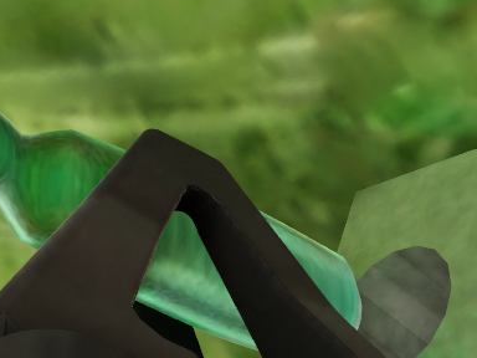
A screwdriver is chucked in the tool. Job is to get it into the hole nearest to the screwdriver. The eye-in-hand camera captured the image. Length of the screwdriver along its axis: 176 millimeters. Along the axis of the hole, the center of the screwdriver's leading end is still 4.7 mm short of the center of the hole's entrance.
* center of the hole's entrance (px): (388, 311)
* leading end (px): (342, 321)
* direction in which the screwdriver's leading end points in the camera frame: [0.88, 0.43, 0.17]
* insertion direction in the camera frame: [0.78, 0.60, 0.14]
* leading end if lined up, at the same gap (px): (366, 295)
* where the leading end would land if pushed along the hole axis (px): (363, 337)
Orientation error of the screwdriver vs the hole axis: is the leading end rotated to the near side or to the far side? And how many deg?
far side, 1.6 deg
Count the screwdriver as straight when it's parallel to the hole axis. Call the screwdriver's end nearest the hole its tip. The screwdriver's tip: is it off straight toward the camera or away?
Away, by 1.6°.
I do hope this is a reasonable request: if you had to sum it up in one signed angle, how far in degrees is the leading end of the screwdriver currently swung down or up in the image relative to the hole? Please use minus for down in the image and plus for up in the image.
+11.4°
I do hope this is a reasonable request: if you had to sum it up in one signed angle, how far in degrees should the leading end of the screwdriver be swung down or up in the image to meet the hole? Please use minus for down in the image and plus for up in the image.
-11.4°
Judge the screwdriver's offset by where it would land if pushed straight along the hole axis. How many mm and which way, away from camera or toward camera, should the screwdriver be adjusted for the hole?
1.1 mm toward the camera.
